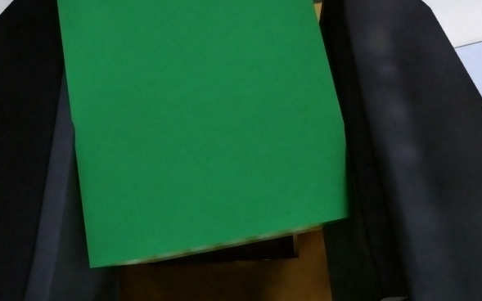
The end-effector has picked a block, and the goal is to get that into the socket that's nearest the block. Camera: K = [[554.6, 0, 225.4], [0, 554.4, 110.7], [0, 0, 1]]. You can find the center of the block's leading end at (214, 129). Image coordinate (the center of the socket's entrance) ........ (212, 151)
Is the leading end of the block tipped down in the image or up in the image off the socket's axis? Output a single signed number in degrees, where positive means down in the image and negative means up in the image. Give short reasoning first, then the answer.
Leading end at (214, 129)
30 mm back along its center line: (198, 71)
If it were straight, that would be at (194, 70)
The difference has a component of 1.5 px down in the image
At about 8.44 px/mm, that's 1.5 / 8.44 = 0.2 mm
Its back end leans asin(0.2 / 30) = 0° that way
=> 0
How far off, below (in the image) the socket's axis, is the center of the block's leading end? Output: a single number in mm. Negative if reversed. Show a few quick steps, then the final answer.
Leading end at (214, 129), socket at (212, 151)
Gap along the axis ≈ 18.8 mm
Pushed straight in, it lands at (221, 150)
Its miss has a component of 0.2 px up in the image
Scale that way ≈ 4.99 px/mm
Offset = 0.2 / 4.99 = 0.0 mm
=> 0.0
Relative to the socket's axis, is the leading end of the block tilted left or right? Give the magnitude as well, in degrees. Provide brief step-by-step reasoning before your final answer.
Leading end at (214, 129)
30 mm back along its center line: (198, 71)
If it were straight, that would be at (194, 70)
The difference has a component of 4.4 px right
At about 8.87 px/mm, that's 4.4 / 8.87 = 0.5 mm
Its back end leans asin(0.5 / 30) = 1° that way, so its leading end points left
=> Left, 1°
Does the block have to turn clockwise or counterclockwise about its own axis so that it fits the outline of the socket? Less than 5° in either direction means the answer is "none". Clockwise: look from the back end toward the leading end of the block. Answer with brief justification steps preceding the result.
Across its leading end, its midline runs from (136, 144) to (291, 114)
Matched to the socket, that would run from (135, 134) to (293, 125)
So it's rolled about 8° counterclockwise
=> Clockwise
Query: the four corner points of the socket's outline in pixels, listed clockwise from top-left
(134, 55), (281, 45), (299, 258), (136, 266)
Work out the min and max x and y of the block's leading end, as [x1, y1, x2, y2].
[120, 10, 318, 262]
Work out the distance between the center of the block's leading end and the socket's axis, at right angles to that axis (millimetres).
1.8 mm
